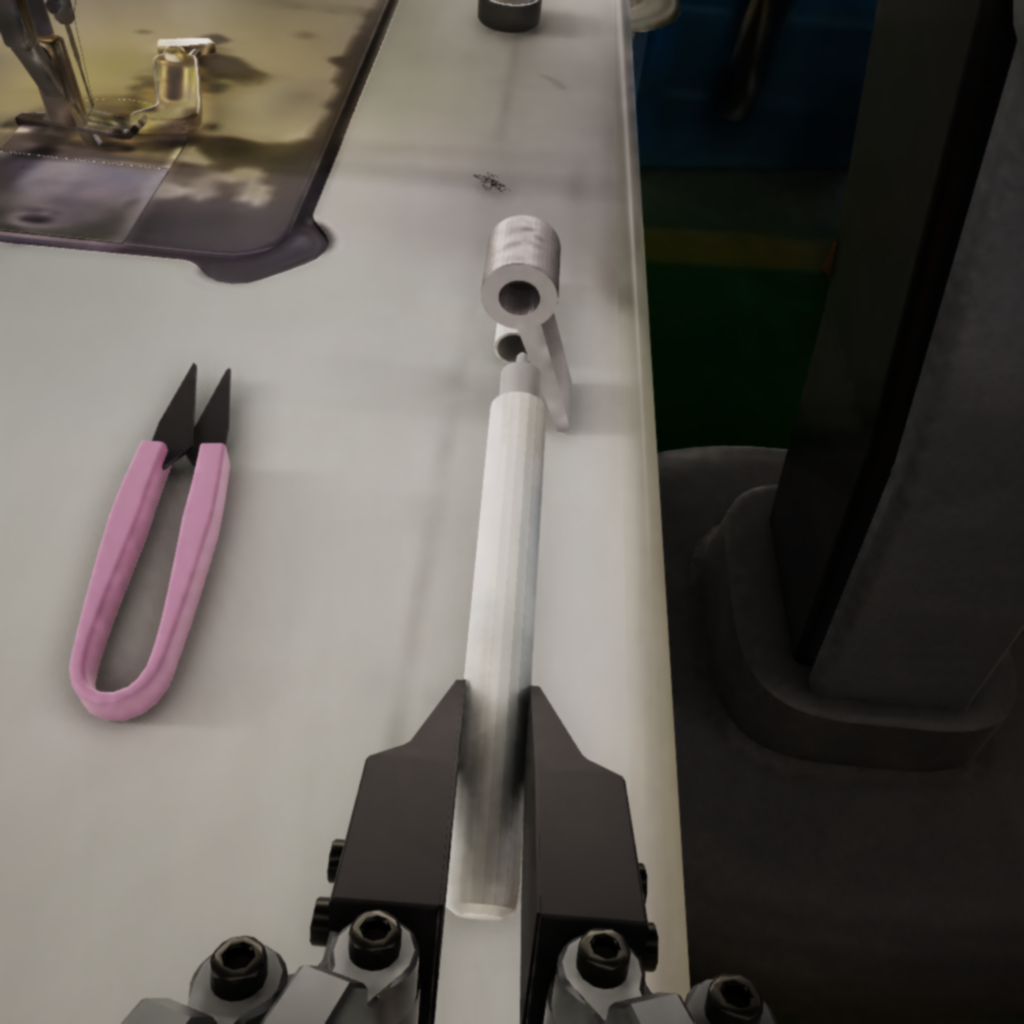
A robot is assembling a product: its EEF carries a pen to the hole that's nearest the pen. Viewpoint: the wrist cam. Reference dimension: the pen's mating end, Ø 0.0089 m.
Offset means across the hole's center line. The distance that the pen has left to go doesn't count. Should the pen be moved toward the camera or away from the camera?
away from the camera

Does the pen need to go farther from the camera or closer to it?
Farther from the camera, by 2.1 mm.

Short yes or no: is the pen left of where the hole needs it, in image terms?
No

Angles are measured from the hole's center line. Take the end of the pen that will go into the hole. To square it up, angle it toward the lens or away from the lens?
Away from the lens

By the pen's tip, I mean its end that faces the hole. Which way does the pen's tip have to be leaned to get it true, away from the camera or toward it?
Away
